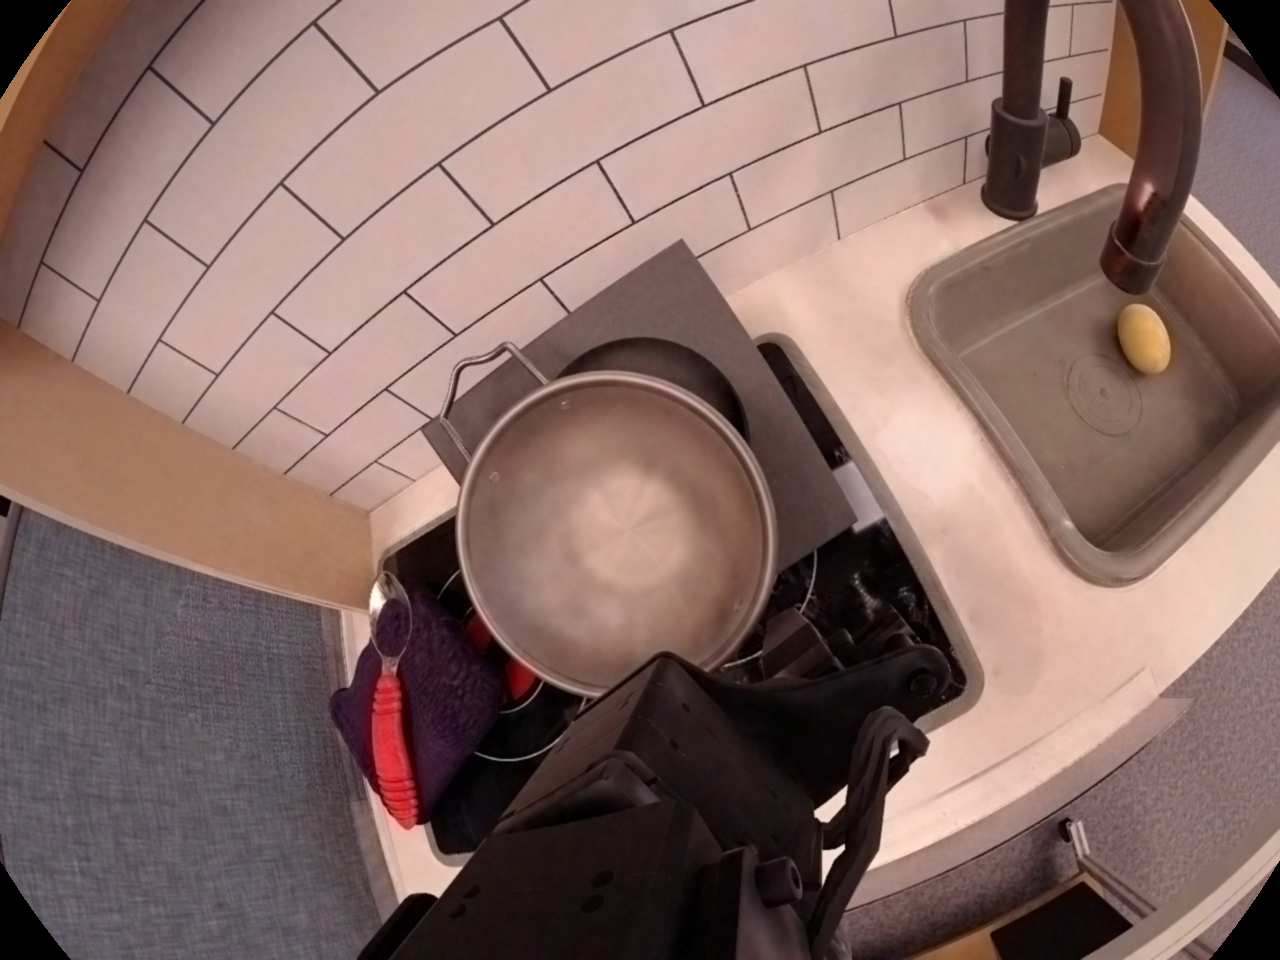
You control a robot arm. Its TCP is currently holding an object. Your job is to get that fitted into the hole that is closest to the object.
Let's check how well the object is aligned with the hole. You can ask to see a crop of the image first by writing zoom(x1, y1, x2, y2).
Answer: zoom(300, 260, 800, 760)
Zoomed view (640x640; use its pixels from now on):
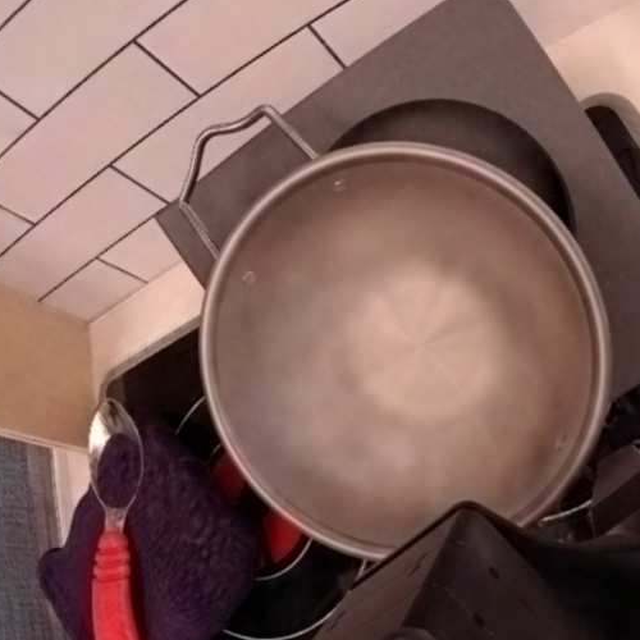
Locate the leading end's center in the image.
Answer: (419, 345)
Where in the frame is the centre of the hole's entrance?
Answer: (436, 240)
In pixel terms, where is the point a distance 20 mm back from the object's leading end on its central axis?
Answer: (399, 356)
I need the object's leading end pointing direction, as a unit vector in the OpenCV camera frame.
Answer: [0.22, -0.05, 0.97]
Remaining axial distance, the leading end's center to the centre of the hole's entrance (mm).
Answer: Hard to tell from nearly end-on: roughly 4 to 23 mm. A side view would settle it.
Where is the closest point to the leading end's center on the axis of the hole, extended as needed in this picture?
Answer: (435, 247)
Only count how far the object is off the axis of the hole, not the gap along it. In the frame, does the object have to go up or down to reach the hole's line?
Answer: It has to go up in the frame.
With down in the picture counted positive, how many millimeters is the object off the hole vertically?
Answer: 26.4 mm
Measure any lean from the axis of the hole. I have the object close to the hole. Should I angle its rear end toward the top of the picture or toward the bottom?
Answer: Bottom
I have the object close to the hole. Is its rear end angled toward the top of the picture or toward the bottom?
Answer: Top
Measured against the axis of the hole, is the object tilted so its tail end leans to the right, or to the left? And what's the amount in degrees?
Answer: 11° left
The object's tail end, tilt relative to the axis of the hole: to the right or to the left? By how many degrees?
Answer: 11° left
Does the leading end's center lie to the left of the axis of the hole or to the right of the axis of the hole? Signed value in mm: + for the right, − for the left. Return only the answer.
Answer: -4.1
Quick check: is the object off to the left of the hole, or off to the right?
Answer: It's off to the left.
